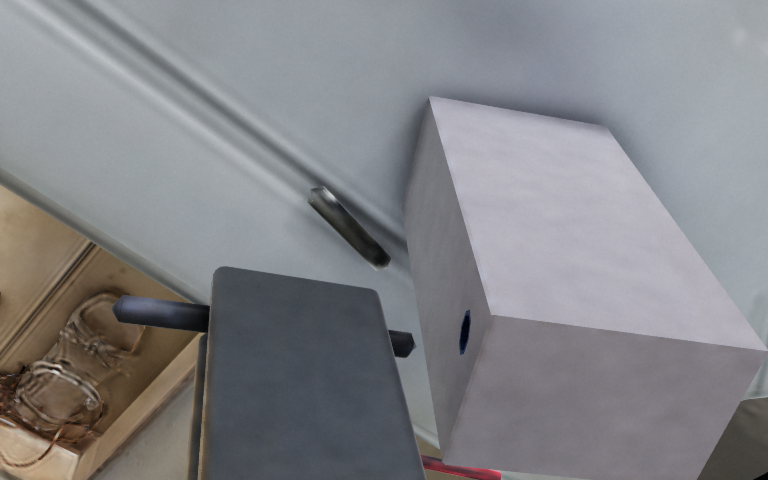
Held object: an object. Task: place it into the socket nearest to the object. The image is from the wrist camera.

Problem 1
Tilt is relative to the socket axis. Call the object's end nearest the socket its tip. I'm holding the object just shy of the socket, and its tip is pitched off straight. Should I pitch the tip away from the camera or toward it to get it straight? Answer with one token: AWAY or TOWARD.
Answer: TOWARD
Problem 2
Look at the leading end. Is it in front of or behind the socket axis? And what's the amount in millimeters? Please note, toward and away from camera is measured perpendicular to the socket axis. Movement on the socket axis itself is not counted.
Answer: 7 mm behind
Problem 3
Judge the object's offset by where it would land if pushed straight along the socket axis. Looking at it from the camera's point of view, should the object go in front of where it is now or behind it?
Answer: front
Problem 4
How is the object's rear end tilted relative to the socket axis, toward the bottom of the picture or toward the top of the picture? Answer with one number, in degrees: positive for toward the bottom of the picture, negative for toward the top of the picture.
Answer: -0.3
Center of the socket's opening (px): (464, 332)
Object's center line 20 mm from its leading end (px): (298, 331)
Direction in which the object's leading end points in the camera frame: [0.95, 0.16, 0.27]
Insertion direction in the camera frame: [0.98, 0.14, 0.16]
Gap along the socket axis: 6 mm
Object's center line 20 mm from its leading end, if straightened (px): (296, 331)
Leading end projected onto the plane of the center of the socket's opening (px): (450, 350)
